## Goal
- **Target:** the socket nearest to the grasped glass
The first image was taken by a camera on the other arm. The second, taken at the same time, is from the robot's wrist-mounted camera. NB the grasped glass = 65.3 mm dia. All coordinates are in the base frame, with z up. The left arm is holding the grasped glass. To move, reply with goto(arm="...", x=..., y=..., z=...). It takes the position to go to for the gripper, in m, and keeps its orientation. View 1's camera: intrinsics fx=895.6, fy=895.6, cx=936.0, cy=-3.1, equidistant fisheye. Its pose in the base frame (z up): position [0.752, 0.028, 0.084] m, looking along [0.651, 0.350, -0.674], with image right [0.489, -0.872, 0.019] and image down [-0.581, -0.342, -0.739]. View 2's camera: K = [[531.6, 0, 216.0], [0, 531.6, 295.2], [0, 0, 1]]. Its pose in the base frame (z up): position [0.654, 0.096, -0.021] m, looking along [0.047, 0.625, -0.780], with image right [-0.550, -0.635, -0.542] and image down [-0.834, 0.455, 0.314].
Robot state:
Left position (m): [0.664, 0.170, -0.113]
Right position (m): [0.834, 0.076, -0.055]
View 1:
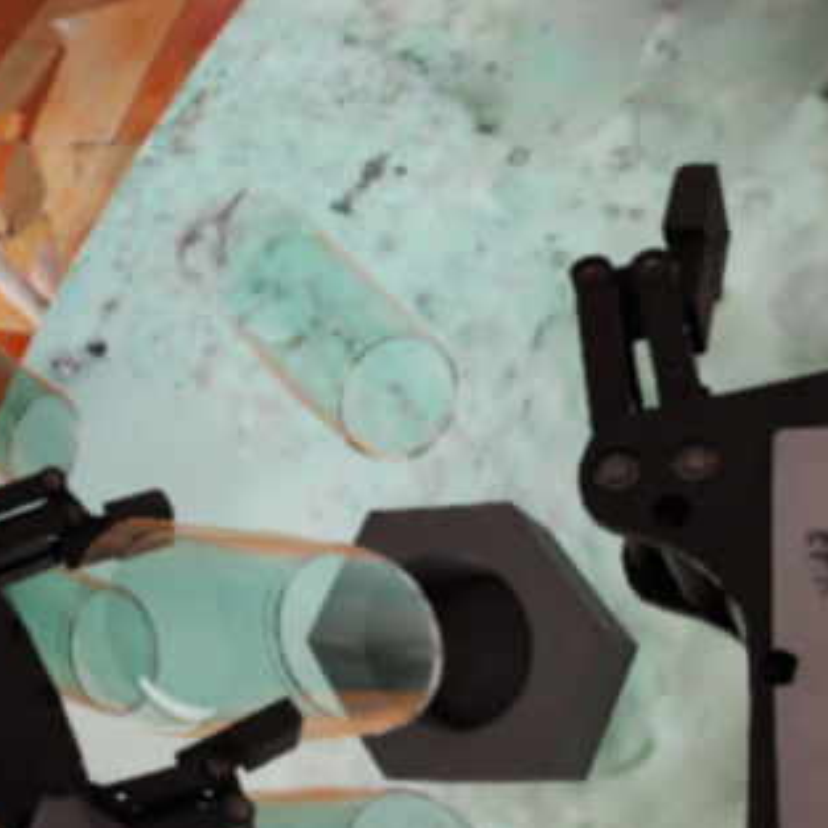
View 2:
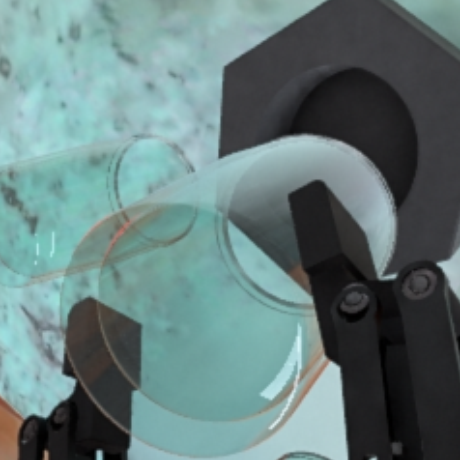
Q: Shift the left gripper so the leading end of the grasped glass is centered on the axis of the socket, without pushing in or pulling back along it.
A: goto(arm="left", x=0.682, y=0.157, z=-0.113)
